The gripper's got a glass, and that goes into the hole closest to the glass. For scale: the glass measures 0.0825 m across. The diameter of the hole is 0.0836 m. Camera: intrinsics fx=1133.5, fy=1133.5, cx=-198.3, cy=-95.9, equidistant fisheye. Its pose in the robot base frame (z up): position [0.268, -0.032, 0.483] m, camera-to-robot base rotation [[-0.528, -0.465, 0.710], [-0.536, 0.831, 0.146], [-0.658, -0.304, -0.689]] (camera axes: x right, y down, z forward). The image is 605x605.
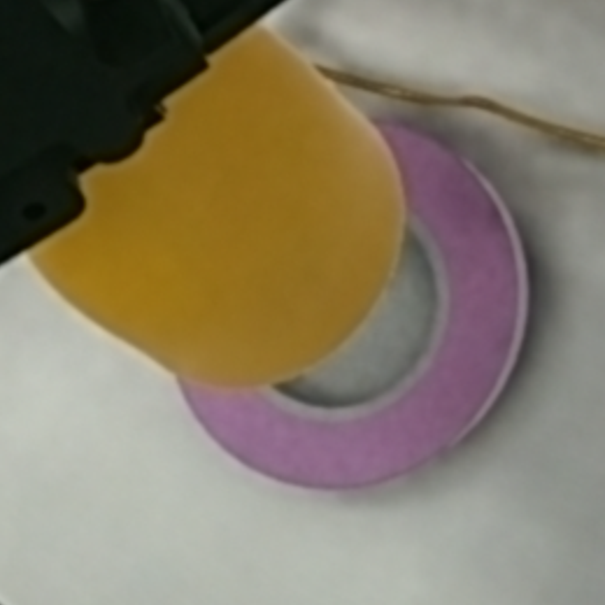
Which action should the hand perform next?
Tilt the glass's rear end 4 degrees to the right and 16 degrees toward the bottom of the picture, pivoting on its leading end. Move the glass 24.1 mm to the left and 15.2 mm toward the bottom of the picture. Then guide it straight in.

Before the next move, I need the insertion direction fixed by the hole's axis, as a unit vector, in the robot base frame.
[0.00, 0.00, -1.00]

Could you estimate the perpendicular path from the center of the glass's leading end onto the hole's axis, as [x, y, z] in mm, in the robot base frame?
[6.1, 27.8, 0.0]

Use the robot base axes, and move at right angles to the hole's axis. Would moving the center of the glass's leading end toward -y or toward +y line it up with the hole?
+y

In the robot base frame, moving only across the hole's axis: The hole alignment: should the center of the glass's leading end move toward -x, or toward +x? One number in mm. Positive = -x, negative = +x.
-6.1

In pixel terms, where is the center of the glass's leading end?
(254, 234)

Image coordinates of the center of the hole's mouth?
(334, 303)

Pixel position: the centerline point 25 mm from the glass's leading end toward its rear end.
(214, 202)

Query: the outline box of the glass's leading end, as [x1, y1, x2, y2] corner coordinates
[116, 90, 403, 389]

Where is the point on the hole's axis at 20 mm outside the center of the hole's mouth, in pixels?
(321, 304)

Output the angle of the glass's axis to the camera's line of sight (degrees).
31

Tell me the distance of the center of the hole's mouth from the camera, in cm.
46.9 cm

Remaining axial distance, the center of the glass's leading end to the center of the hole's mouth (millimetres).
Unclear from nearly end-on: about 149 to 197 mm. A look from the side would settle it.

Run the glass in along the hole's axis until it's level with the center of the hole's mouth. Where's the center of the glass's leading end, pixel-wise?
(389, 256)
